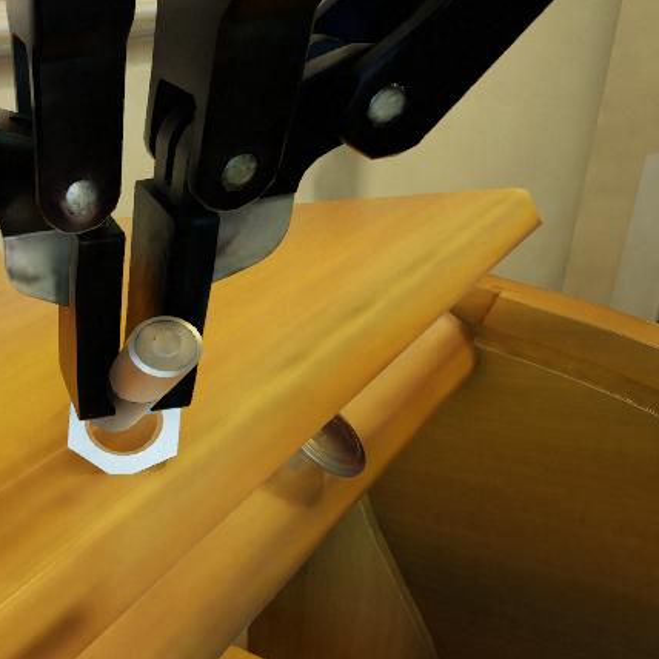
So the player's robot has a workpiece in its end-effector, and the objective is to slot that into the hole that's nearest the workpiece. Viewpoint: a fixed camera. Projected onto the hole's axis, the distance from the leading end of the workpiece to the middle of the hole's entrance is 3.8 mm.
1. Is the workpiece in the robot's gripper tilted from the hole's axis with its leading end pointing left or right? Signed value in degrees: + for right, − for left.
-10
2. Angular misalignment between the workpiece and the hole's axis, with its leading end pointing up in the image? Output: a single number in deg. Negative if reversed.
-15
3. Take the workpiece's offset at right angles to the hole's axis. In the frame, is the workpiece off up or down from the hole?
up
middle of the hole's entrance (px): (123, 421)
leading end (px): (113, 410)
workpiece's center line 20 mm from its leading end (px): (133, 385)
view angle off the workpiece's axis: 17°
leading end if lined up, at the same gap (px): (123, 421)
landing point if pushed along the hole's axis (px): (113, 409)
